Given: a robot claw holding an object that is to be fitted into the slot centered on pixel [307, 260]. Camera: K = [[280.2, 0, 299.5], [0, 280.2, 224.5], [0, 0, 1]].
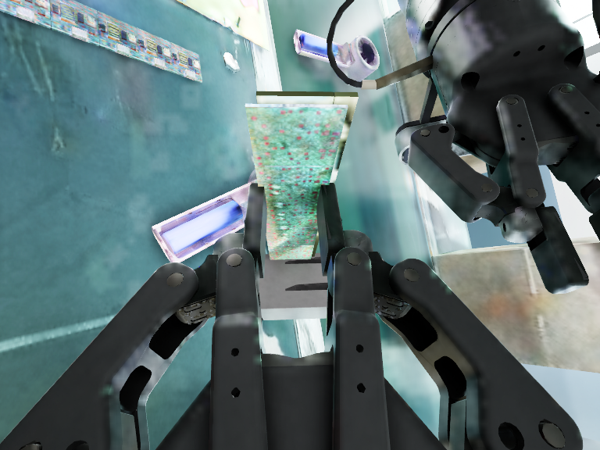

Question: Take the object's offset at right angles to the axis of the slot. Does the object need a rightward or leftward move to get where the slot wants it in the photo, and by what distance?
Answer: Rightward, 11.9 mm
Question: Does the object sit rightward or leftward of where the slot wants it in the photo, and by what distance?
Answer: Leftward, 11.9 mm
